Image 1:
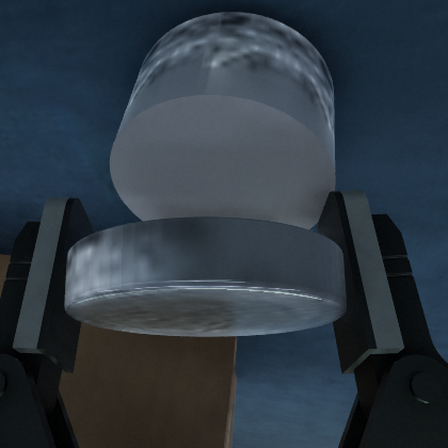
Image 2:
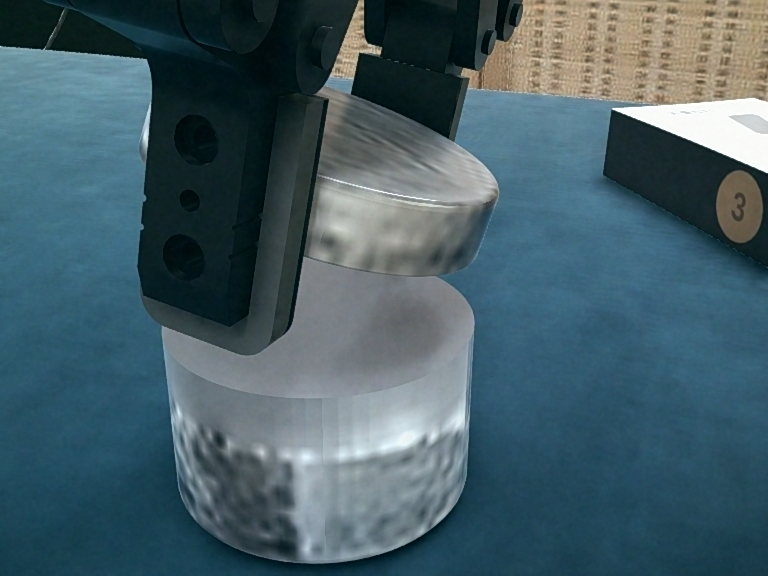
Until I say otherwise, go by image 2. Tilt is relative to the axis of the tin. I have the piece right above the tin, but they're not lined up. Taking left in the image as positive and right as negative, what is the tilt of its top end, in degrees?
-19°
